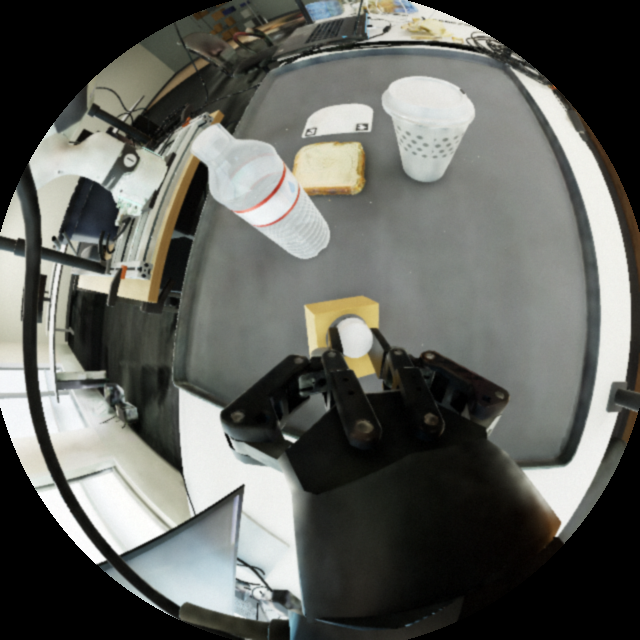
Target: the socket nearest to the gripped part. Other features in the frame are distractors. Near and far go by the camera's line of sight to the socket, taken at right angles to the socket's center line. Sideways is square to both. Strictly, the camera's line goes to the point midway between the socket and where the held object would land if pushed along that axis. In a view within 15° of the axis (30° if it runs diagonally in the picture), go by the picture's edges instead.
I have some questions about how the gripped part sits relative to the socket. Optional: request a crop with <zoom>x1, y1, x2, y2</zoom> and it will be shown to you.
<zoom>290, 280, 390, 380</zoom>
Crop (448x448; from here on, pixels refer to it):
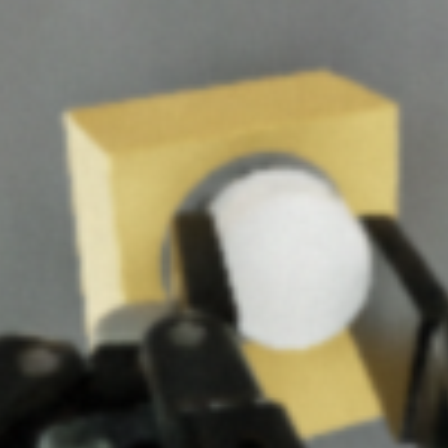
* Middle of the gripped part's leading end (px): (276, 247)
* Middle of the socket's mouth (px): (258, 250)
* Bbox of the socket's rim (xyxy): [177, 167, 334, 329]
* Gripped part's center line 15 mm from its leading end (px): (294, 272)
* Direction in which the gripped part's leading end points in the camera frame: [-0.05, -0.20, 0.98]
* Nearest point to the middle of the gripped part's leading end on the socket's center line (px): (292, 281)
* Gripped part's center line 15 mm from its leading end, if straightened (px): (316, 281)
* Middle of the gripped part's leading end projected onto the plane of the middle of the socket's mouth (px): (242, 218)

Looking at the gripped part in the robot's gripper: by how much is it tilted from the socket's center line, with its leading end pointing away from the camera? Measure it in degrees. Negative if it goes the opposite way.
+16

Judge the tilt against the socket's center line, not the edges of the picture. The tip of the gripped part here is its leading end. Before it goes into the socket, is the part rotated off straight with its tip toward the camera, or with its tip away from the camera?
It's rotated with its tip away from the camera.

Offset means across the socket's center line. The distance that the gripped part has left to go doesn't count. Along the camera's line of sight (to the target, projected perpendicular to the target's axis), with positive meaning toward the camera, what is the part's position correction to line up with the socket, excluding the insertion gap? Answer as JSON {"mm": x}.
{"mm": -7.2}

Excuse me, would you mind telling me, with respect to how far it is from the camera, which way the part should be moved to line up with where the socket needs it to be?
Farther from the camera
